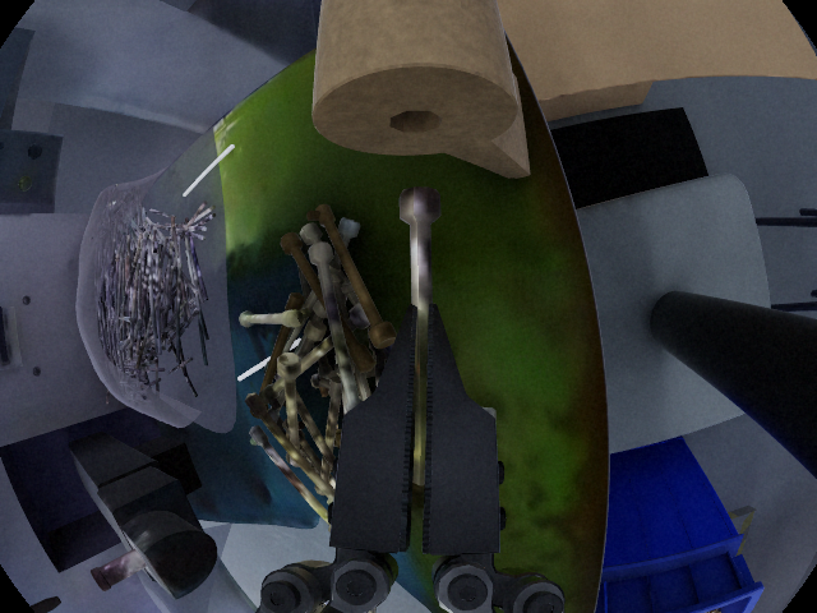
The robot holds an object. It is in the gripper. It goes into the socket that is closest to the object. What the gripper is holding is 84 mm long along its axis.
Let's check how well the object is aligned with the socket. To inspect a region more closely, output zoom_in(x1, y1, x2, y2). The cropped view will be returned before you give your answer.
zoom_in(250, 80, 570, 400)
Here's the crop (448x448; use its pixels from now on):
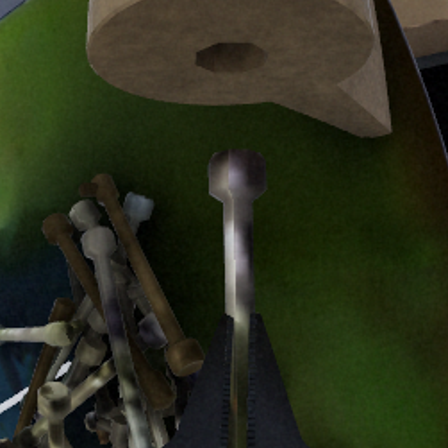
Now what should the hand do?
It's lined up and straight, so guide it straight in.
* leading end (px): [236, 155]
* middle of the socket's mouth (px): [231, 58]
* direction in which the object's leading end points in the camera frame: [-0.02, -1.00, -0.09]
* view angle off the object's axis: 75.3 degrees
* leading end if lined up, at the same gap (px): [236, 155]
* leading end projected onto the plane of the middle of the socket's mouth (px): [231, 59]
